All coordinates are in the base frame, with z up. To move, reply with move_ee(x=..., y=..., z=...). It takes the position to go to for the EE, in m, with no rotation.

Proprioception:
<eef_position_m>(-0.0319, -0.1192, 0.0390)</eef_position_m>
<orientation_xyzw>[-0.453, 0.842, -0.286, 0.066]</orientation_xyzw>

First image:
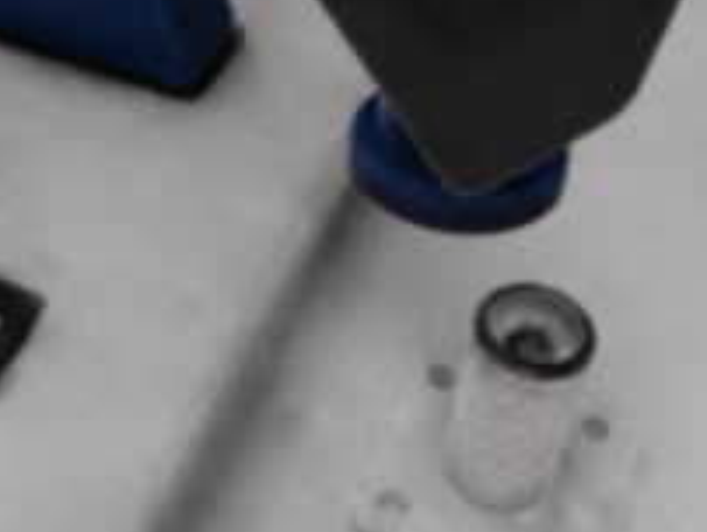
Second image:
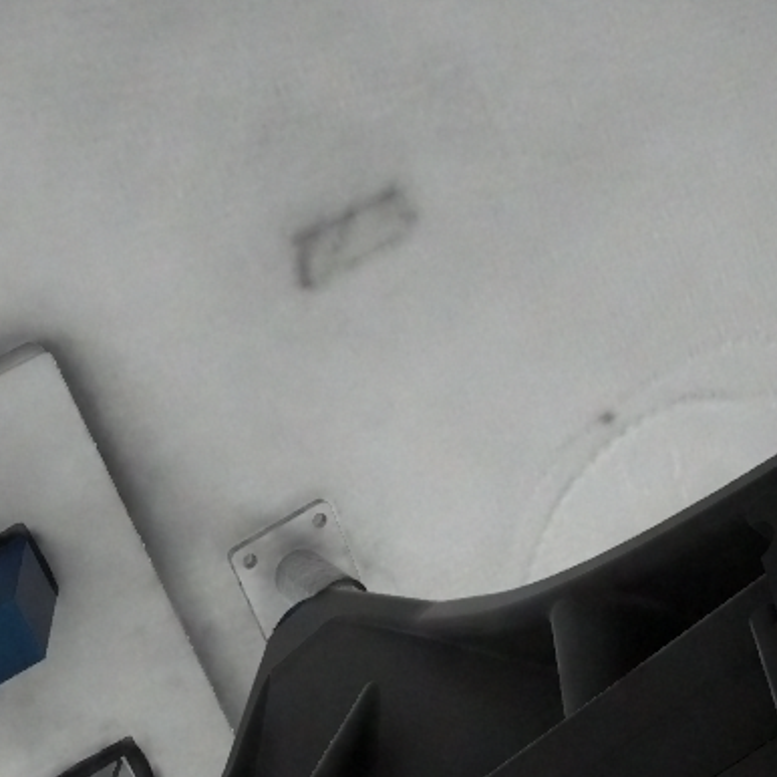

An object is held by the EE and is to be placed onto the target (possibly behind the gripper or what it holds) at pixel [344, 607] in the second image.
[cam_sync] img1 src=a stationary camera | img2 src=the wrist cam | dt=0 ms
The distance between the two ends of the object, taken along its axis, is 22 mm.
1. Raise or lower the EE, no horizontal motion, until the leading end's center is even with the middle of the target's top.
move_ee(x=-0.0319, y=-0.1192, z=0.0299)
